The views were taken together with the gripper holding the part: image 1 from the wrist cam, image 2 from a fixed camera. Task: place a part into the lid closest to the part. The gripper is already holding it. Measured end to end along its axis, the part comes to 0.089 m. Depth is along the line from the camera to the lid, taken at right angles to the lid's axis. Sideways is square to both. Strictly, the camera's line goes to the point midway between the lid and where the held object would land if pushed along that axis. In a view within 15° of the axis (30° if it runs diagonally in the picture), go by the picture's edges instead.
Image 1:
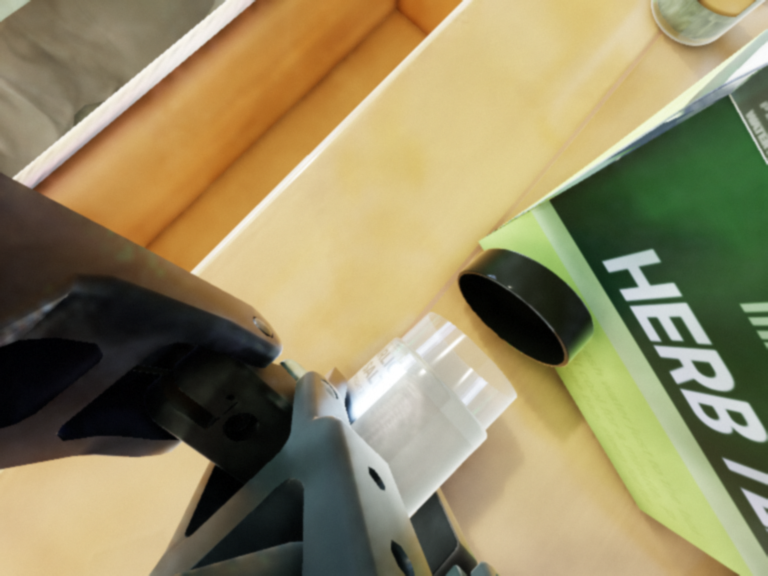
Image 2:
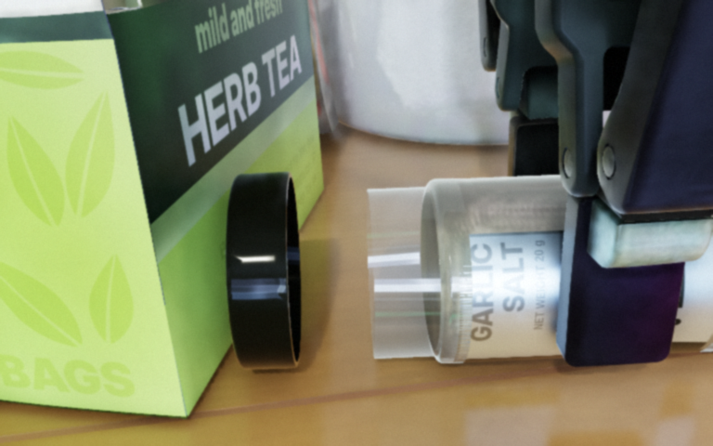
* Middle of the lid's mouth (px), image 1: (504, 318)
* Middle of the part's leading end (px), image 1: (468, 353)
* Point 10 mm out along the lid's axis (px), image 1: (485, 338)
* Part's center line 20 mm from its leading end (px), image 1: (427, 393)
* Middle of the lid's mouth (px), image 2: (294, 268)
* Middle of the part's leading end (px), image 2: (370, 273)
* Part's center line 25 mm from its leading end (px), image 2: (476, 268)
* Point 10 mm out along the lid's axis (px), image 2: (337, 267)
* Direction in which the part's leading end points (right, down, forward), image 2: [-1.00, 0.04, -0.01]
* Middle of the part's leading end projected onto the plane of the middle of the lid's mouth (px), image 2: (295, 276)
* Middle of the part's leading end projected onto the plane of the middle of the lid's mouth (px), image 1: (502, 319)
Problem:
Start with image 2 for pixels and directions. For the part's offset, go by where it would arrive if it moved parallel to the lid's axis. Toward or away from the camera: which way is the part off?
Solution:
Away from the camera
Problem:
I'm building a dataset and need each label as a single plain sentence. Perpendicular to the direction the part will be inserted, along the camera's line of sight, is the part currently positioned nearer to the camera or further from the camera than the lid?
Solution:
It is positioned further from the camera.
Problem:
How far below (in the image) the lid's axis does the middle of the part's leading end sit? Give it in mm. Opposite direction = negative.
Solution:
+1.7
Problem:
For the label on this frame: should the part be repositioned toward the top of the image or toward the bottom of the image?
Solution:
Top
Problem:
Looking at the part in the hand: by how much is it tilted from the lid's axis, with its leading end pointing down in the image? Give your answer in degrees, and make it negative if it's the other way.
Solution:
0
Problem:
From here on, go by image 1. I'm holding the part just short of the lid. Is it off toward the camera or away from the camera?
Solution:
It's off away from the camera.
